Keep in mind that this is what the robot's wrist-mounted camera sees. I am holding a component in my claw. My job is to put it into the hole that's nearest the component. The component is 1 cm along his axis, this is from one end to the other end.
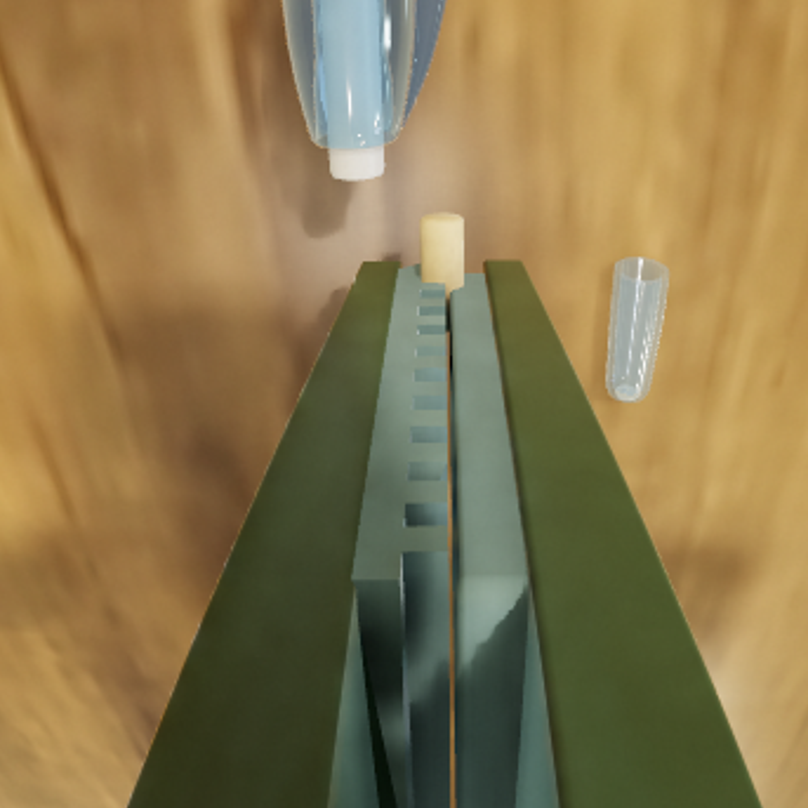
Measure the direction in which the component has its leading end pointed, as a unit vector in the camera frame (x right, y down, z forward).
[-0.02, -0.87, -0.48]
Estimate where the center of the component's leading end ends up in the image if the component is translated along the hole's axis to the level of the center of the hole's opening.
(440, 168)
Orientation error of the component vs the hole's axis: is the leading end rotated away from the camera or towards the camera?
Away
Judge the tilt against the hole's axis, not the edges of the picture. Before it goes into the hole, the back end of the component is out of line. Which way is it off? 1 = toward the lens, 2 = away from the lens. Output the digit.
1
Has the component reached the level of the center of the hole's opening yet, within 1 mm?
No
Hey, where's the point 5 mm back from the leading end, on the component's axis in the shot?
(442, 275)
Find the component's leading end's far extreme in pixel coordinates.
(440, 212)
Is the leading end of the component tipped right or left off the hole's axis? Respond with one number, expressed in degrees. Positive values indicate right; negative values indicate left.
1
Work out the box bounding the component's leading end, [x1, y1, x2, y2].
[419, 212, 463, 221]
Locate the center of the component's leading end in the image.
(441, 216)
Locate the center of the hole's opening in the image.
(357, 172)
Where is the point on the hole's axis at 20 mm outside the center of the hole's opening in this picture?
(371, 387)
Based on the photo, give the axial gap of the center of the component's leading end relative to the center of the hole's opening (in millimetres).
4.1 mm
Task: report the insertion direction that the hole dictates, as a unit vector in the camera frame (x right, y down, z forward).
[-0.02, -0.80, -0.60]
